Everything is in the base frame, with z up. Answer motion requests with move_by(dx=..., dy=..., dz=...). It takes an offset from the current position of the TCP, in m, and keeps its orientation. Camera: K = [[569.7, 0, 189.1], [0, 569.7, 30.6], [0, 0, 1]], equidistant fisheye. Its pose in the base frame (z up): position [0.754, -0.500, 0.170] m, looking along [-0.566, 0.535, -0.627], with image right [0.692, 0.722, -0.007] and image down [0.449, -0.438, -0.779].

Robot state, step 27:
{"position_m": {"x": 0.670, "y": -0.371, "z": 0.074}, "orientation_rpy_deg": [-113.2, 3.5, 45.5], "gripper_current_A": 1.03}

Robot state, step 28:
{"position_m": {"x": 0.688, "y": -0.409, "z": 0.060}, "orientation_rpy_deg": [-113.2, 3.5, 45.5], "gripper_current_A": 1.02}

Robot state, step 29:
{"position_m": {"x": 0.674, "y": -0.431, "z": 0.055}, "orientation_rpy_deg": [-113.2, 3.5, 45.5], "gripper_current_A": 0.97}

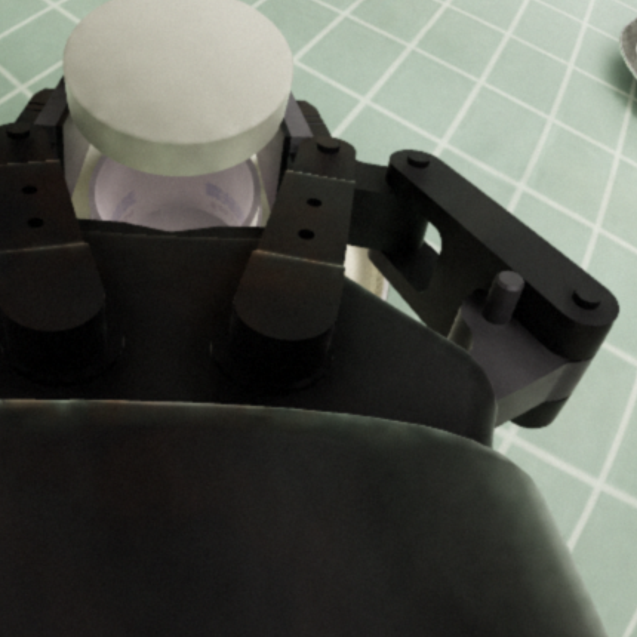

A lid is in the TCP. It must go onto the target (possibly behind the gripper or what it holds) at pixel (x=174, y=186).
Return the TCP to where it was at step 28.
move_by(dx=0.014, dy=0.022, dz=0.005)
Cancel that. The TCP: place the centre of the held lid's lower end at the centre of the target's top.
move_by(dx=0.007, dy=-0.008, dz=-0.026)
